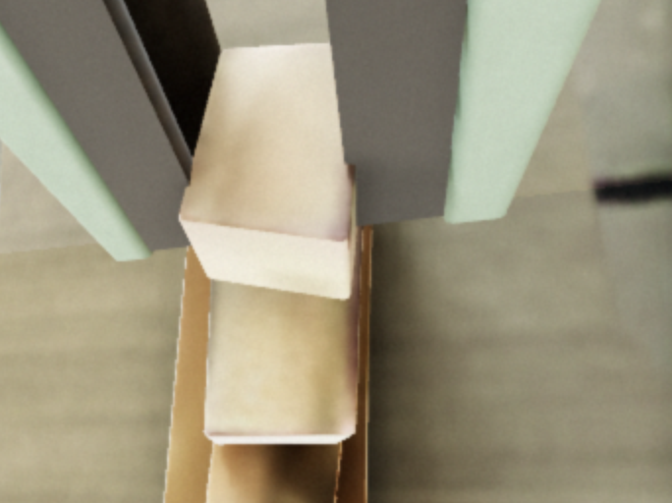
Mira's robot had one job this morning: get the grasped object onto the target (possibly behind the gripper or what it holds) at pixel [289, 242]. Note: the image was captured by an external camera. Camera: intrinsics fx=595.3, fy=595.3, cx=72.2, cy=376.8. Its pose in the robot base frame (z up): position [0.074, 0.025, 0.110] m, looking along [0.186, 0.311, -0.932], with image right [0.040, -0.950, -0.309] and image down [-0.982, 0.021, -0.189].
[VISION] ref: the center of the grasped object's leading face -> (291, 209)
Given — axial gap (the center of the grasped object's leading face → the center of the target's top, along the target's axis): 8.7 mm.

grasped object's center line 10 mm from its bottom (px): (275, 149)
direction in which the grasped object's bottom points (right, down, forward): [0.46, 0.32, 0.83]
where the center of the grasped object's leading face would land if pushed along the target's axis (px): (289, 242)
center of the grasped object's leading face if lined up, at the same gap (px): (292, 209)
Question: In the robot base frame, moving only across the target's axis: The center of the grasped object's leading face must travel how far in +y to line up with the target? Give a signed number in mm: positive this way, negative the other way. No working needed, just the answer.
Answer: 0
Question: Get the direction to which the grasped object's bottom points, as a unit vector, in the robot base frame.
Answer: [-0.14, -0.17, -0.98]
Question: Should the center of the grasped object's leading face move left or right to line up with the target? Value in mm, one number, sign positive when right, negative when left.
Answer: 0
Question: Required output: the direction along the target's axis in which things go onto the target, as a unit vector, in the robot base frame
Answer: [0.00, 0.00, -1.00]
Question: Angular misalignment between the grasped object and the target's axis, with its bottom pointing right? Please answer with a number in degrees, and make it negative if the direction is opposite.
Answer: 10
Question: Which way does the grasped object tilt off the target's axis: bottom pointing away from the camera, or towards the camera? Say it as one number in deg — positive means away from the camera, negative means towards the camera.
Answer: -7
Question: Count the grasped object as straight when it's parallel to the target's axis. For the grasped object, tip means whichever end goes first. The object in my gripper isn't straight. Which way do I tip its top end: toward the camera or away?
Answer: Toward the camera.
